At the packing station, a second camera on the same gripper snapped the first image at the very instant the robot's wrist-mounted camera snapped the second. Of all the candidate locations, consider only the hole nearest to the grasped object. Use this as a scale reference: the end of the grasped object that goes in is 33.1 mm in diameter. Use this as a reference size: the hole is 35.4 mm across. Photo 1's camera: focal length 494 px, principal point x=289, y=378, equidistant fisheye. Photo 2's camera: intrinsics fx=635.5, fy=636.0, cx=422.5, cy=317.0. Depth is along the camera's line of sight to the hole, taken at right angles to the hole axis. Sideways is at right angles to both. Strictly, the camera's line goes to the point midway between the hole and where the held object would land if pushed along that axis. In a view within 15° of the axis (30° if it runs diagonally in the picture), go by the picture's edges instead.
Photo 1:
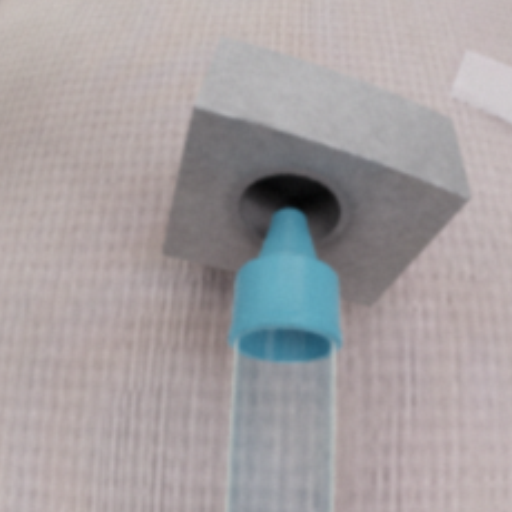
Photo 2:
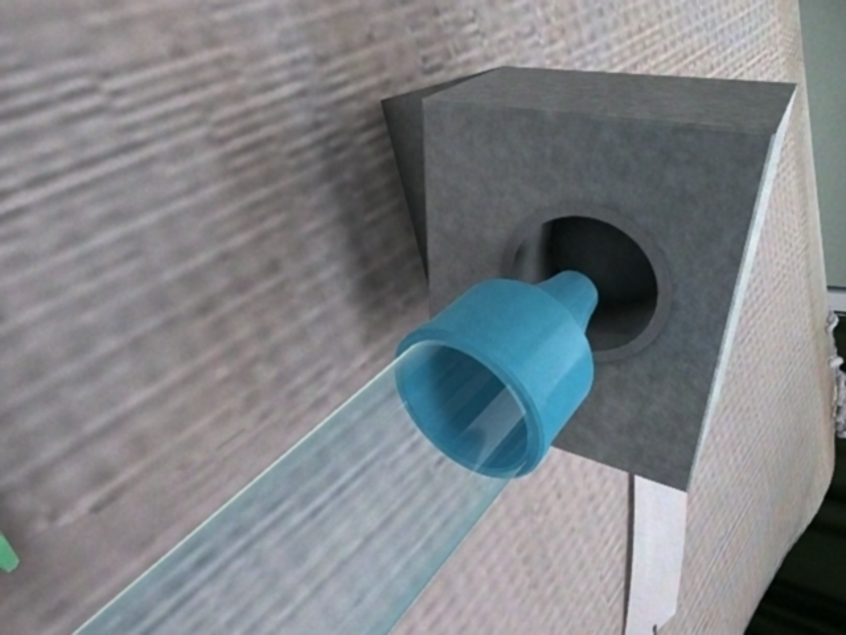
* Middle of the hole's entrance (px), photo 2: x=580, y=286
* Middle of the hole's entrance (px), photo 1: x=289, y=211
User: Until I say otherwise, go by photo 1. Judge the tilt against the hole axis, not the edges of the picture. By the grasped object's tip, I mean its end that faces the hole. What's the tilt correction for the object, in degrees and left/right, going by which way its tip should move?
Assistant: 3° right
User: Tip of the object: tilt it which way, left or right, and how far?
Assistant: 3° to the right
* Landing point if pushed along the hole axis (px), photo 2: x=579, y=287
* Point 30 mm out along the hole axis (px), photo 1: x=282, y=281
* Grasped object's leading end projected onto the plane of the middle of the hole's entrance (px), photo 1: x=289, y=212
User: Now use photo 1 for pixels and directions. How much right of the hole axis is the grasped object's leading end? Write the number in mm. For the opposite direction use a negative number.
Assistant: 0.2
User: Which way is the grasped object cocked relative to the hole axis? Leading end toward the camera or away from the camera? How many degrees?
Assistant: Toward, 8 degrees
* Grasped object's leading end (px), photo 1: x=289, y=216
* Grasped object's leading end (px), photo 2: x=576, y=290
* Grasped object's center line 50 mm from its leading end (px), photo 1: x=284, y=353
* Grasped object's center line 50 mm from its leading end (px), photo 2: x=454, y=415
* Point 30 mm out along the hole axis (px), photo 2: x=532, y=348
